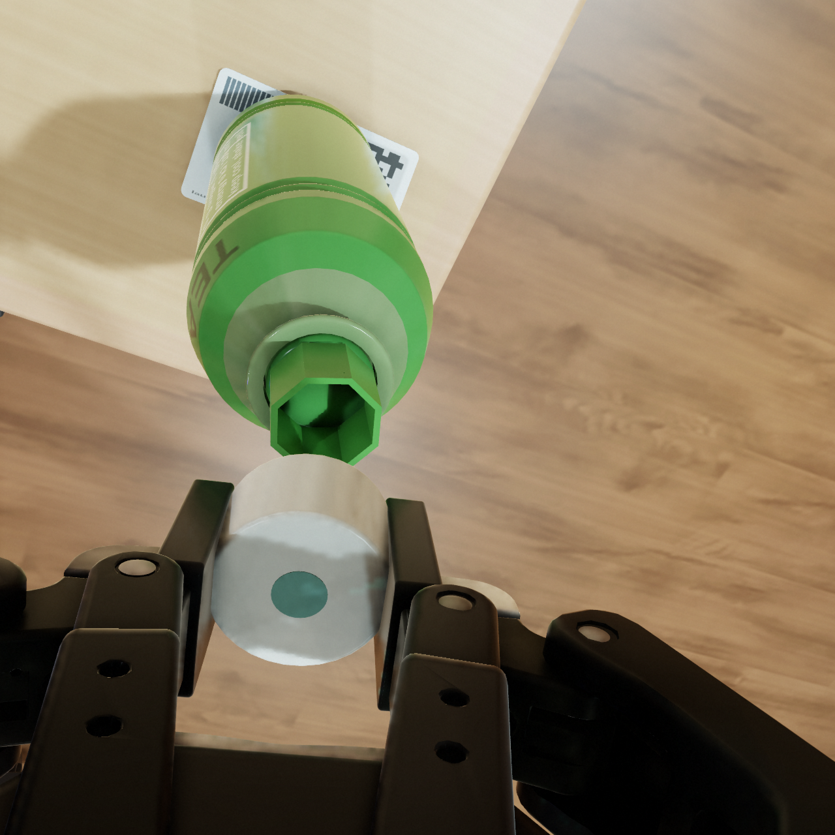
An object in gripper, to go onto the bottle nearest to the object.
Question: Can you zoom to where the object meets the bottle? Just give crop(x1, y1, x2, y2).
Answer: crop(110, 340, 510, 740)
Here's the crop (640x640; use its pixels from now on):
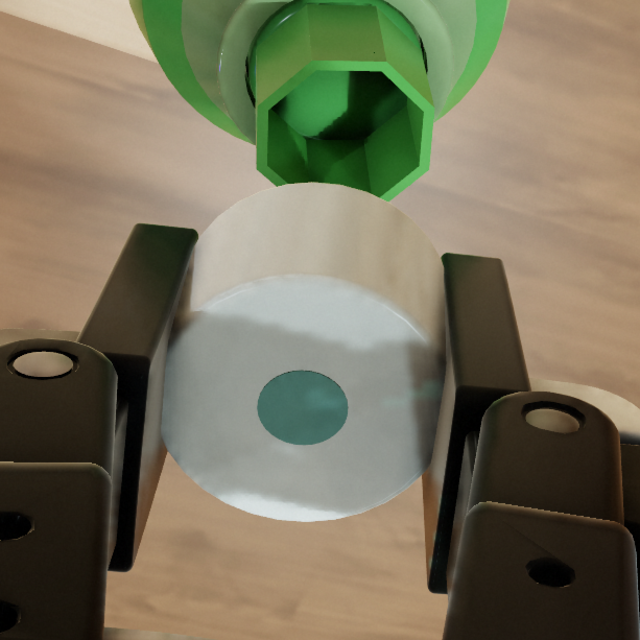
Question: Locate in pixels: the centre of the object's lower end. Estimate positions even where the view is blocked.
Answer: [316, 297]
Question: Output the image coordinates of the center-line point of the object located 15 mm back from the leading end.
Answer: [306, 375]
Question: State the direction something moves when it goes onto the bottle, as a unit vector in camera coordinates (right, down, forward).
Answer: [-0.15, -0.50, 0.85]
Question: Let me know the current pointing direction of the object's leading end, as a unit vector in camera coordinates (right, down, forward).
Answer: [-0.05, -0.42, 0.91]
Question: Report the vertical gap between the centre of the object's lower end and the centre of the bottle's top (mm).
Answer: 30.9
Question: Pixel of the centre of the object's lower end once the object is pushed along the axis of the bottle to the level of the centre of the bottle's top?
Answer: [306, 155]
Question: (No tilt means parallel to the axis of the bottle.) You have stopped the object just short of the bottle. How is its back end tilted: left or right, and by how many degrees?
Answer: Left, 6°
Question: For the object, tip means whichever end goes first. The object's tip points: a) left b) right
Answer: b
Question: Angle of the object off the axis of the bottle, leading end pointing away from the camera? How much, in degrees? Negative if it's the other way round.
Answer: 5
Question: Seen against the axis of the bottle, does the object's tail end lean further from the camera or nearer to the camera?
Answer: nearer
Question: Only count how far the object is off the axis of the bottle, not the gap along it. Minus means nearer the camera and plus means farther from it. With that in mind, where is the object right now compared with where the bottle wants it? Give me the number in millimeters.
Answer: +2.0 mm
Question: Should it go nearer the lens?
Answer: Yes
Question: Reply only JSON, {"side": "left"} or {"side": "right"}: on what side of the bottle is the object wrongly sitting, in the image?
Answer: {"side": "left"}
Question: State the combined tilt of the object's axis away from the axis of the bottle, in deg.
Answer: 8
